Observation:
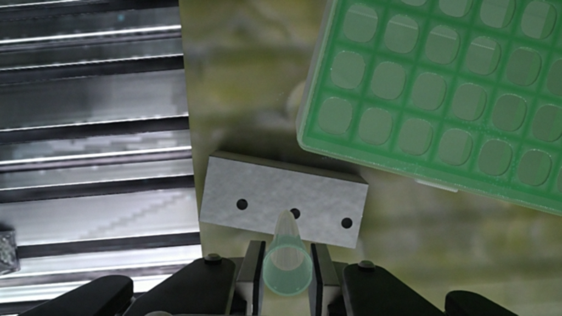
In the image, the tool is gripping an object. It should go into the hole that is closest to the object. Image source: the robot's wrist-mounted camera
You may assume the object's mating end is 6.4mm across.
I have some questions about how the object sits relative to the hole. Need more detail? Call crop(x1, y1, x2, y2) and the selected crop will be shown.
crop(240, 180, 340, 280)
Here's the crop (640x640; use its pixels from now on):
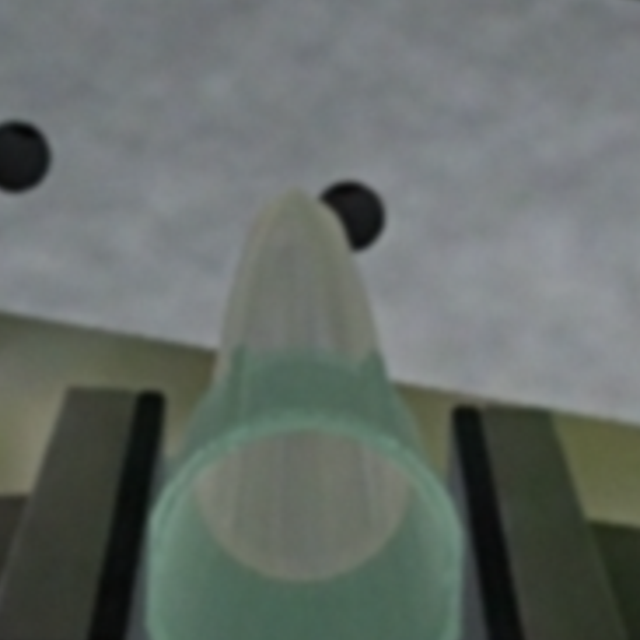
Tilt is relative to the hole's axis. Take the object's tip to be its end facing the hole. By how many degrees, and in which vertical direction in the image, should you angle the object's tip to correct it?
7° up
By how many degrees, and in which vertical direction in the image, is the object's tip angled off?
7° down
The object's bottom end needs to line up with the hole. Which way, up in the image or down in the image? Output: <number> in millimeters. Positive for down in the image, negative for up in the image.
4
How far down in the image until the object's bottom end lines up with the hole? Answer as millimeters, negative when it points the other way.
4
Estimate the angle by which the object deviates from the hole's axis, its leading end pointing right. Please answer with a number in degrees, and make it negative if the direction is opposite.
0
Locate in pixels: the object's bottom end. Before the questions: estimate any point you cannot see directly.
x=295, y=196
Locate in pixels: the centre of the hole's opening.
x=349, y=217
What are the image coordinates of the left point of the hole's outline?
x=312, y=217
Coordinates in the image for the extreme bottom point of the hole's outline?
x=349, y=253
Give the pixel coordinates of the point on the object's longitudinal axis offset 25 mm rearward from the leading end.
x=296, y=230
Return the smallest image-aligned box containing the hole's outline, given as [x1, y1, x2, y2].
[312, 181, 385, 253]
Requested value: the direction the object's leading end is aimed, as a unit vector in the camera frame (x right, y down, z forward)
[0.01, 0.00, 1.00]
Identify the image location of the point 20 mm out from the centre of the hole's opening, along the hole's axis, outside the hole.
x=354, y=270
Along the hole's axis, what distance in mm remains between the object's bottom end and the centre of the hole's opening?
Can't tell exactly when looking along the axis: about 0 to 28 mm. A side view would settle it.
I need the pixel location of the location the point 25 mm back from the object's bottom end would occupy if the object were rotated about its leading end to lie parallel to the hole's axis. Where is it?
x=298, y=264
